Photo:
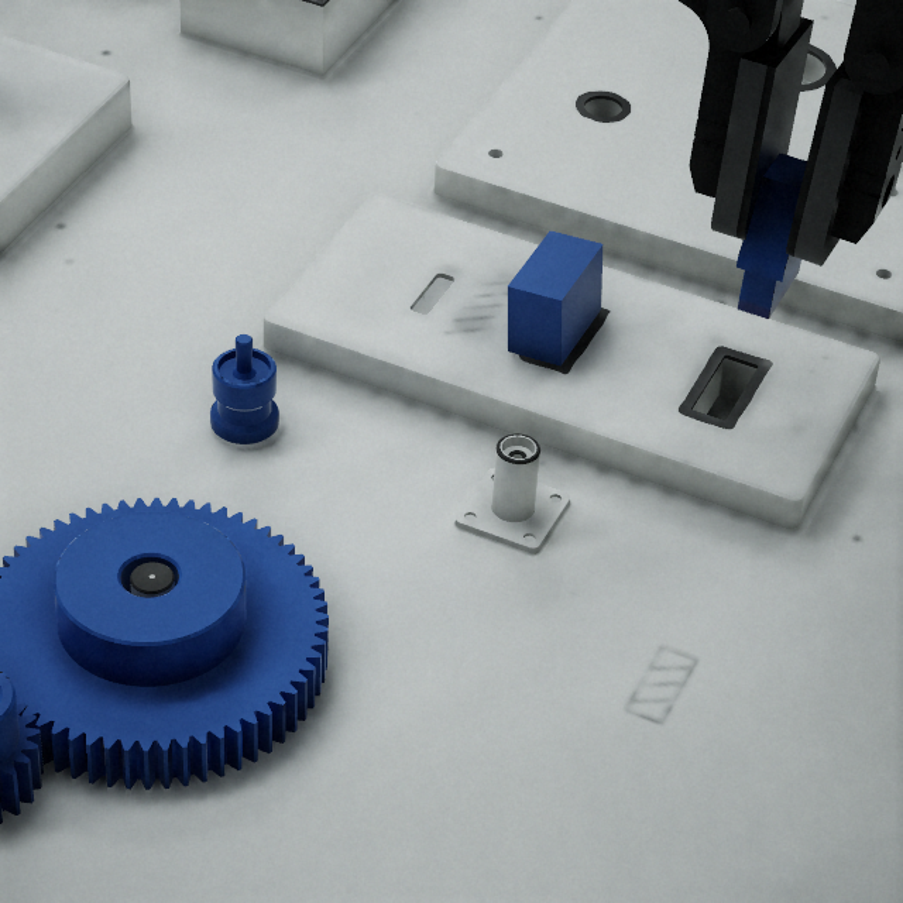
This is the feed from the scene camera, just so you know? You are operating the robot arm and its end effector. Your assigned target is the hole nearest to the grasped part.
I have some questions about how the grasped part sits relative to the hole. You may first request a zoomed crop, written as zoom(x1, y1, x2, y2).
zoom(413, 110, 903, 600)
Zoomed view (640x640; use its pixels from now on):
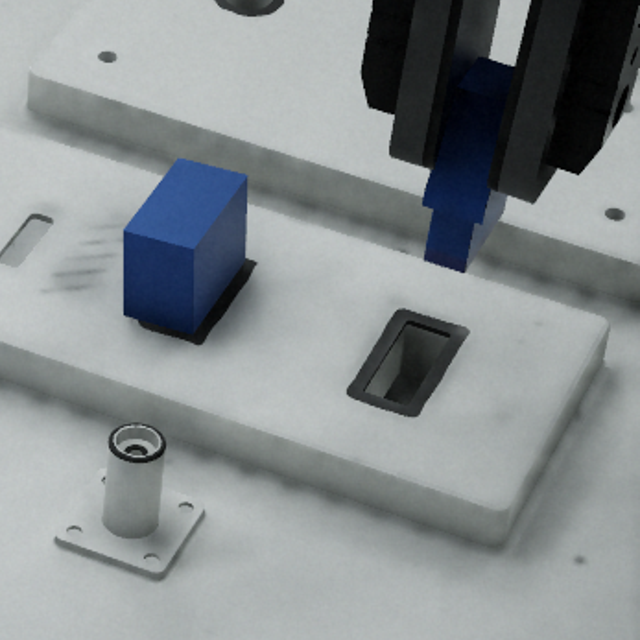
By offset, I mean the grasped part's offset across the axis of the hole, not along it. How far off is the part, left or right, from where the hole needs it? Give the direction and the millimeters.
5.3 mm right
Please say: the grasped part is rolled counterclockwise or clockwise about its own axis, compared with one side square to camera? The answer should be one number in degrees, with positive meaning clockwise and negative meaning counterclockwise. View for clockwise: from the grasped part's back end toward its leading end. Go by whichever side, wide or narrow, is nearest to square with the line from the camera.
12
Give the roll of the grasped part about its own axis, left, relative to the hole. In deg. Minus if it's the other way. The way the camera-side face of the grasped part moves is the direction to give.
0
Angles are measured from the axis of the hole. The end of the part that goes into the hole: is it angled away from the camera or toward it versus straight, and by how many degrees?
Toward the camera, 4°
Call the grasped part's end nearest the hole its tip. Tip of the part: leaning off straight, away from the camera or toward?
Toward
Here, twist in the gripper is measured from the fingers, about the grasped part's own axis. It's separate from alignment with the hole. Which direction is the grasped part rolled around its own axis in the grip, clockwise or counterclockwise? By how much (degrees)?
0°
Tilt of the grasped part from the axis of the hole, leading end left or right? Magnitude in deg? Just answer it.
Left, 2°
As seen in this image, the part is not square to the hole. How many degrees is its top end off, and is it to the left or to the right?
2 degrees, to the right
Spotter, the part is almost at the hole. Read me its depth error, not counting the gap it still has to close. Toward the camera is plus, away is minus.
+4.6 mm
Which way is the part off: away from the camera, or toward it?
toward
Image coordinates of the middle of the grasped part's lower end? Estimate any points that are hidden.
[464, 235]
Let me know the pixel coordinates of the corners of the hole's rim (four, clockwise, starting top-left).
[407, 319], [452, 333], [408, 406], [361, 391]
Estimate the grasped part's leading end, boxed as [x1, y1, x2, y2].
[422, 198, 504, 273]
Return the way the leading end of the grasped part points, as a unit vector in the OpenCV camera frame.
[-0.09, 0.78, 0.62]
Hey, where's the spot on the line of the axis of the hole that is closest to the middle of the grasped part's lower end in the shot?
[431, 211]
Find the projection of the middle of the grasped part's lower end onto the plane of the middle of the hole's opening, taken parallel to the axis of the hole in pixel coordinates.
[439, 386]
